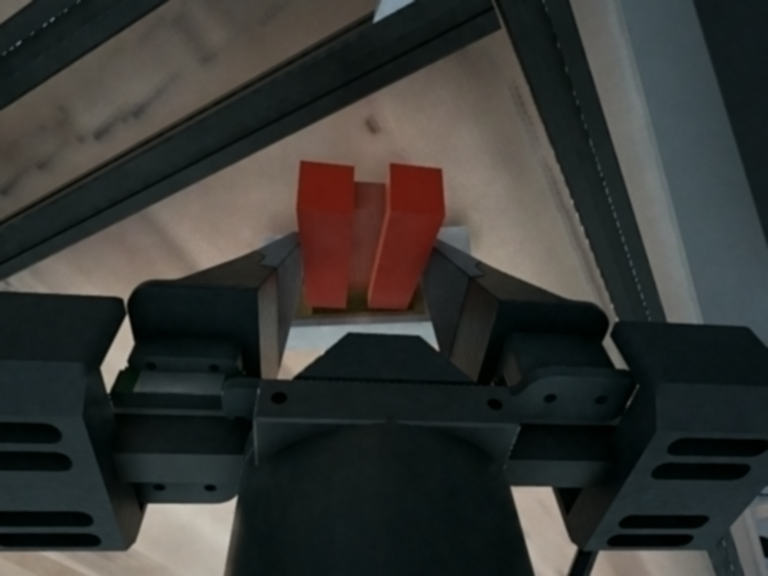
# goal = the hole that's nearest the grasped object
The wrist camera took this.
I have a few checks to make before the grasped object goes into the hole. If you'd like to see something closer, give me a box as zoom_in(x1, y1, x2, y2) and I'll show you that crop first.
zoom_in(240, 140, 480, 380)
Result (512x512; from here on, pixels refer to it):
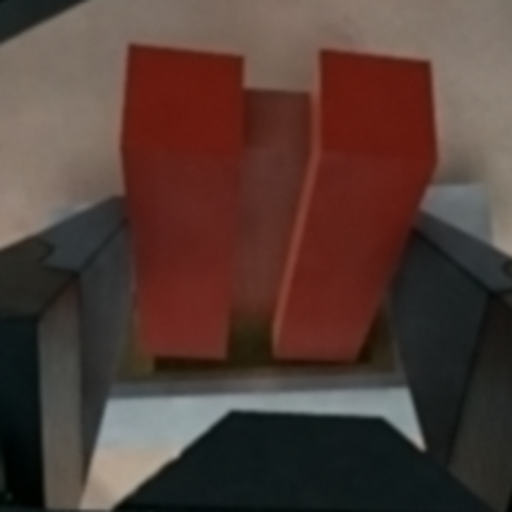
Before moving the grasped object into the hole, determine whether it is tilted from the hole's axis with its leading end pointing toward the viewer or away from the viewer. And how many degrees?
3 deg away
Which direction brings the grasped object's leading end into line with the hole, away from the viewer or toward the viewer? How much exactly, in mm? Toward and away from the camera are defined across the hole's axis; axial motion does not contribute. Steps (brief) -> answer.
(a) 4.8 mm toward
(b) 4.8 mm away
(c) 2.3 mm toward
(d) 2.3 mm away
Leading end at [249, 317], hole at [251, 314]
Gap along the axis ≈ 3.3 mm
Pushed straight in, it lands at [251, 325]
Its miss has a component of 10.2 px toward the viewer
Scale that way ≈ 4.52 px/mm
Offset = 10.2 / 4.52 = 2.3 mm
So: d
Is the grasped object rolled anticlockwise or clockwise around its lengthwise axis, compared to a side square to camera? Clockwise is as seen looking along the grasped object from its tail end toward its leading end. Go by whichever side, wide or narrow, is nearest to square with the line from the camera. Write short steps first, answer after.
Across its leading end, its midline runs from [144, 312] to [352, 322]
Square to the camera, that would run from [145, 301] to [352, 333]
So it's rolled about 7° anticlockwise
So: Anticlockwise
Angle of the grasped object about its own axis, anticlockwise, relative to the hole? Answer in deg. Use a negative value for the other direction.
0
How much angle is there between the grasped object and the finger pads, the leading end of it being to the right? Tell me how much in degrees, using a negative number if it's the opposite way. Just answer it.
0
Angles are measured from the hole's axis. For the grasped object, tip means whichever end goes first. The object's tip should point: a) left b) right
b
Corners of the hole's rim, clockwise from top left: [138, 269], [367, 258], [371, 363], [130, 373]
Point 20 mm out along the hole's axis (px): [237, 262]
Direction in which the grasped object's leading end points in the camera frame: [-0.11, 0.46, 0.88]
